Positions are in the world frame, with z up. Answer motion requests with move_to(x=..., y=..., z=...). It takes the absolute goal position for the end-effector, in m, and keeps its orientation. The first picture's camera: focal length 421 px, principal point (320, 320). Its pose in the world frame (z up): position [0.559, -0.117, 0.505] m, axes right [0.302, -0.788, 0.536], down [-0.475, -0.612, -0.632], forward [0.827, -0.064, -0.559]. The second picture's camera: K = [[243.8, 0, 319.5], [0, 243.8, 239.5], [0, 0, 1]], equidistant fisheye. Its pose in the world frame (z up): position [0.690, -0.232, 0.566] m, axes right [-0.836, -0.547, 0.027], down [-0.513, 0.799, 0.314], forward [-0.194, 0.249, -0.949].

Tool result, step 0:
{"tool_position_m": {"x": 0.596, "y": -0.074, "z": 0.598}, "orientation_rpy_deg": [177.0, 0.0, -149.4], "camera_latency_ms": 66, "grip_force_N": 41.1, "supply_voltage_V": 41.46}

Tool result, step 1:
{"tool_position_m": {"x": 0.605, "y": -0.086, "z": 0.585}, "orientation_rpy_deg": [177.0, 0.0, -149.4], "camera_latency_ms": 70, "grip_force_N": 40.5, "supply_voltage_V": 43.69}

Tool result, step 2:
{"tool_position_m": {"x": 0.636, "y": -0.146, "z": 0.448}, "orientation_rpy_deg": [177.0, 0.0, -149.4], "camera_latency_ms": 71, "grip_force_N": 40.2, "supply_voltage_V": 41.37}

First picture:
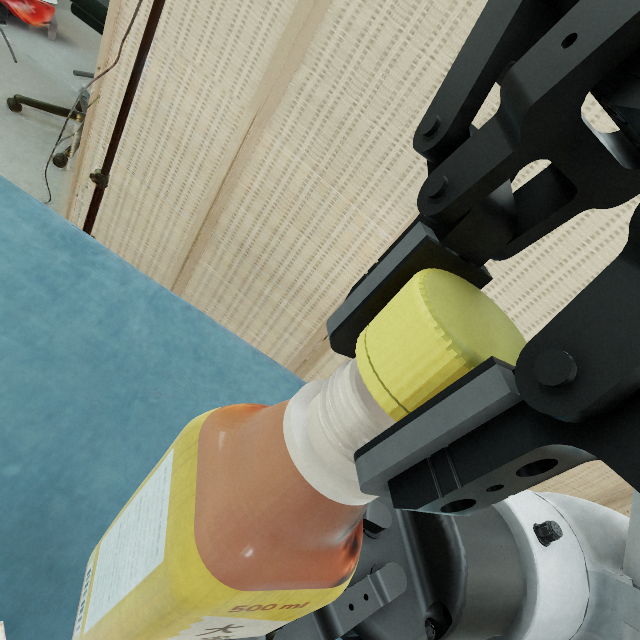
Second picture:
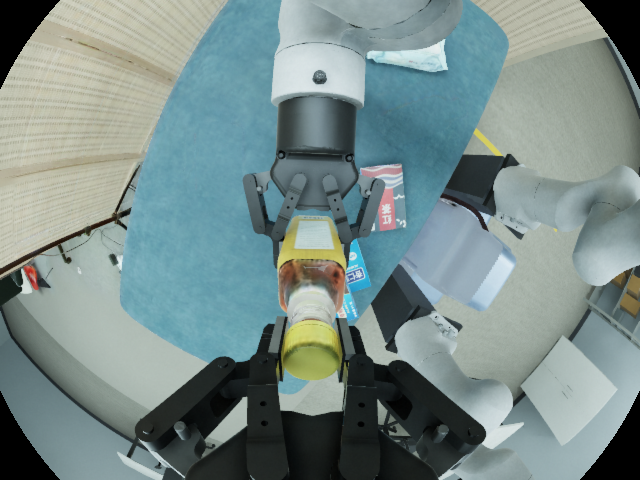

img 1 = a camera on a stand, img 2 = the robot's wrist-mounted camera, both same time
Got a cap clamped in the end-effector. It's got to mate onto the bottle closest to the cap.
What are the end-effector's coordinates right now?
{"x": 0.636, "y": -0.146, "z": 0.448}
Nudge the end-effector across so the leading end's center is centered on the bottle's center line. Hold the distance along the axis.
move_to(x=0.636, y=-0.146, z=0.448)
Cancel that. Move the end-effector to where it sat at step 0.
move_to(x=0.596, y=-0.074, z=0.598)
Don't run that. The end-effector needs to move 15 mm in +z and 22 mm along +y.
move_to(x=0.636, y=-0.124, z=0.463)
